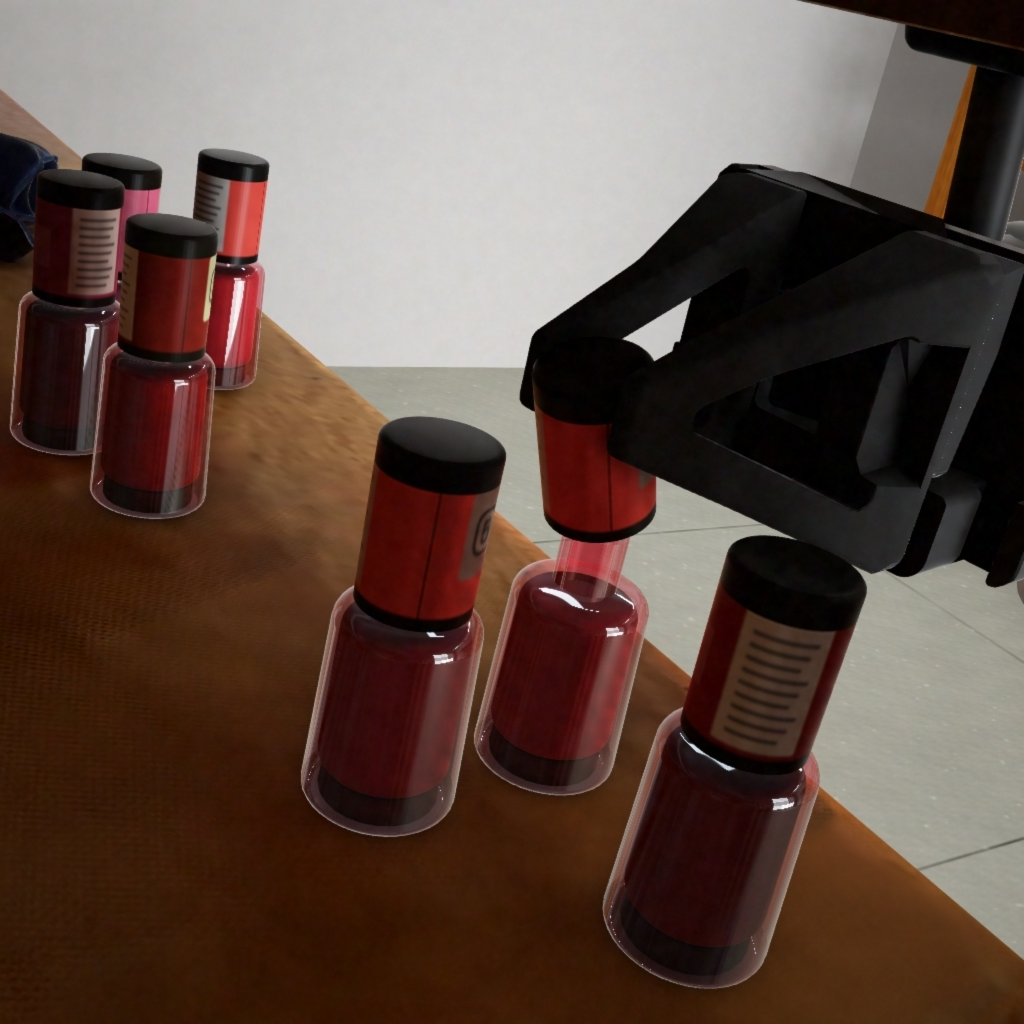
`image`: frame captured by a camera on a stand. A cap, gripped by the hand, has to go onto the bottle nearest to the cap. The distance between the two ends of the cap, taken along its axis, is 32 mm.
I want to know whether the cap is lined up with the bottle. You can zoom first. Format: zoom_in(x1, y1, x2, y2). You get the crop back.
zoom_in(460, 340, 790, 670)
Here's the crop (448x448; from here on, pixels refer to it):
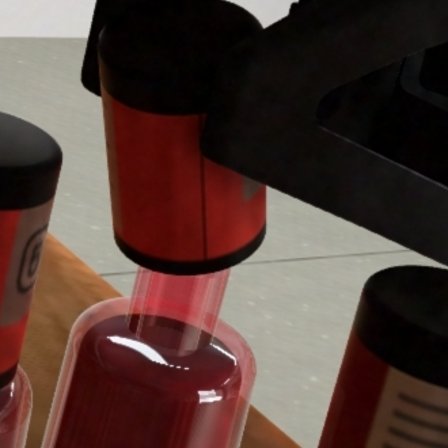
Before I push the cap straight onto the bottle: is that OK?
No. Tilt the cap's tail end 13 degrees right and 16 degrees farther from the camera, pivoting on its leading end. Move the cap 0.6 mm right. Then slide it straight on.
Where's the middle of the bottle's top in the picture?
[186, 257]
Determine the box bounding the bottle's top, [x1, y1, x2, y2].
[141, 237, 231, 278]
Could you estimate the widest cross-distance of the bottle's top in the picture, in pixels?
92
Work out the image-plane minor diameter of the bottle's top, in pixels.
36
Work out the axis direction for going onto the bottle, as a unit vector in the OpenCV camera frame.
[-0.19, 0.90, 0.39]
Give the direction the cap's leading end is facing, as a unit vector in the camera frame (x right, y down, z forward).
[0.08, 0.79, 0.60]
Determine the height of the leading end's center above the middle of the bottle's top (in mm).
4.5
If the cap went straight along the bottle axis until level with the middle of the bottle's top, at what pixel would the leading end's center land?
[182, 256]
